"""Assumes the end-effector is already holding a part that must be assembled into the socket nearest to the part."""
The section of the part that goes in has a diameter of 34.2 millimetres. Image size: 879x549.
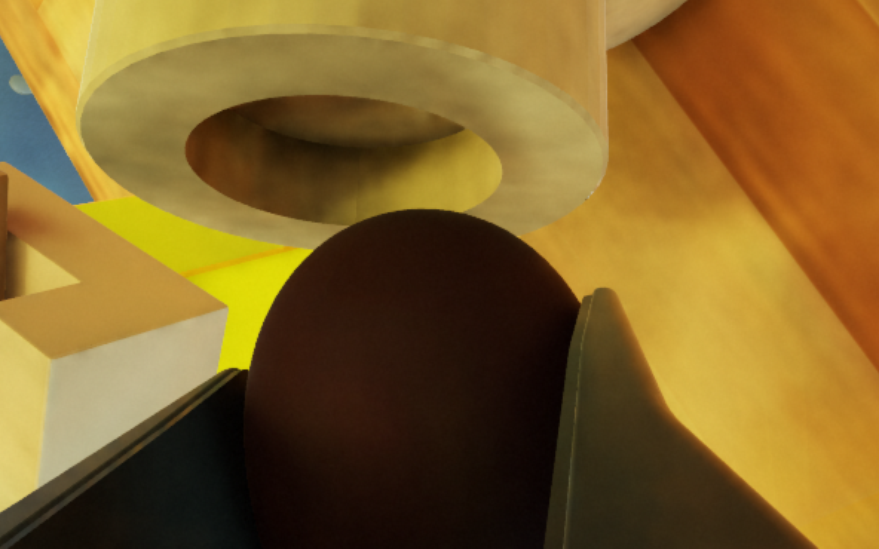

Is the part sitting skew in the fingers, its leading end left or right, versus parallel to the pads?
right
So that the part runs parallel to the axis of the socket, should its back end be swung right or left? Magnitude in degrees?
12° left
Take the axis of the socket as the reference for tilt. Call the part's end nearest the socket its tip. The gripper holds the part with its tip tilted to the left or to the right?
The tip is tilted to the left.
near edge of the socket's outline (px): (344, 95)
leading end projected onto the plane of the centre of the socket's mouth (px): (403, 153)
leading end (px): (400, 212)
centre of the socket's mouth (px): (344, 170)
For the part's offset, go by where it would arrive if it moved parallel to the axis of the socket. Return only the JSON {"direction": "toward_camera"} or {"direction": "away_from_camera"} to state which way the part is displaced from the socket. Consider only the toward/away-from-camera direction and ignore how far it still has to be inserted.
{"direction": "toward_camera"}
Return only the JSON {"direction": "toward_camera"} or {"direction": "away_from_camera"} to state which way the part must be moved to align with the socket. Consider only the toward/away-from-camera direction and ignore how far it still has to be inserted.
{"direction": "away_from_camera"}
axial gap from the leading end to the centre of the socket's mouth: 7.0 mm
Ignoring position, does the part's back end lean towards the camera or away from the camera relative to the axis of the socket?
away
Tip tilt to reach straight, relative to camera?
12° away from the camera.
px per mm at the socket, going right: 8.6
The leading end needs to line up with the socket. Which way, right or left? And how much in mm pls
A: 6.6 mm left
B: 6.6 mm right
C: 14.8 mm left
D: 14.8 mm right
A
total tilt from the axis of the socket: 17°
